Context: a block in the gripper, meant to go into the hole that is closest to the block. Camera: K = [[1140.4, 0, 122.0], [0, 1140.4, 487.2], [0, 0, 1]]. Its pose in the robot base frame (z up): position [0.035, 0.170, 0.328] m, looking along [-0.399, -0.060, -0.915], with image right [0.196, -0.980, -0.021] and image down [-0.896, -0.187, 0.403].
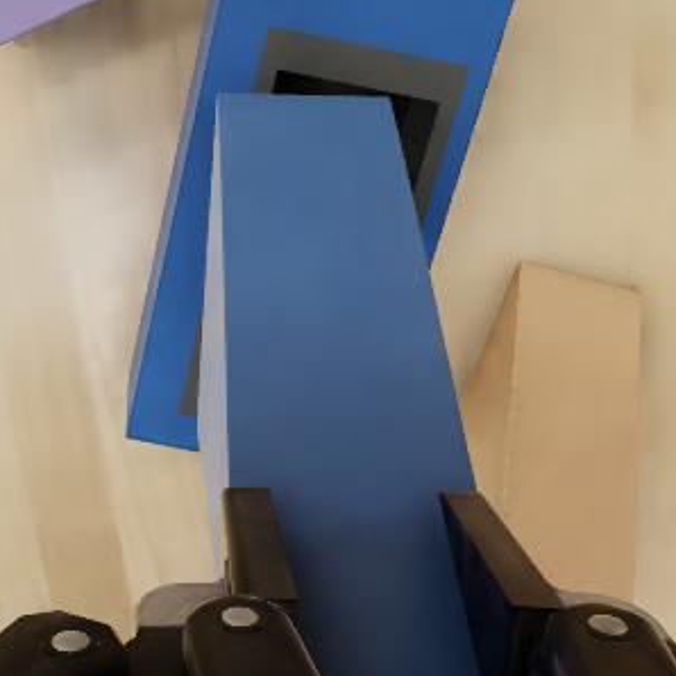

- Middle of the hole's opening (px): (314, 251)
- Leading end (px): (287, 272)
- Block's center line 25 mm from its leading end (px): (300, 298)
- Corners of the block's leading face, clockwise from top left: (216, 91), (389, 97), (350, 434), (196, 428)
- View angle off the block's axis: 13.7°
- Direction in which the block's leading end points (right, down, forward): [0.02, -0.38, 0.92]
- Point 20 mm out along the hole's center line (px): (326, 270)
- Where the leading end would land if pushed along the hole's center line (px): (275, 249)
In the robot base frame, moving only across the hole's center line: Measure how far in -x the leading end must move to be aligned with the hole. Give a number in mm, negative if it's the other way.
-1.4
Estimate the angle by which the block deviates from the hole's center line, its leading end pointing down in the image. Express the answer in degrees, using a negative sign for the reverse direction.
+1.2
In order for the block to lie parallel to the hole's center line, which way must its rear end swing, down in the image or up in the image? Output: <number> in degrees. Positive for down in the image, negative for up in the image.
+1.2
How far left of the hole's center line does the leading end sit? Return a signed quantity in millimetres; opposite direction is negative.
+9.5
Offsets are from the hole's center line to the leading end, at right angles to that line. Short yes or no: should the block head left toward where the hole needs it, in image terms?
No
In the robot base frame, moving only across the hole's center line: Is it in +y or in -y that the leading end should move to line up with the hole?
-y
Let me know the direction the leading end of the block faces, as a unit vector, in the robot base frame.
[-0.02, 0.00, -1.00]
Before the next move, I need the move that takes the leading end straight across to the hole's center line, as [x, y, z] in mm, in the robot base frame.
[1.4, -9.4, 0.0]
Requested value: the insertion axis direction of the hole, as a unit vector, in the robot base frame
[0.00, 0.00, -1.00]
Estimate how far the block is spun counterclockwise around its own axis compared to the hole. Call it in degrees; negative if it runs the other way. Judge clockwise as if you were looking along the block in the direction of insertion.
+9.5
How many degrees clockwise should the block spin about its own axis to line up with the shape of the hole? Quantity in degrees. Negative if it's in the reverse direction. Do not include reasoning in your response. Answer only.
+9.5
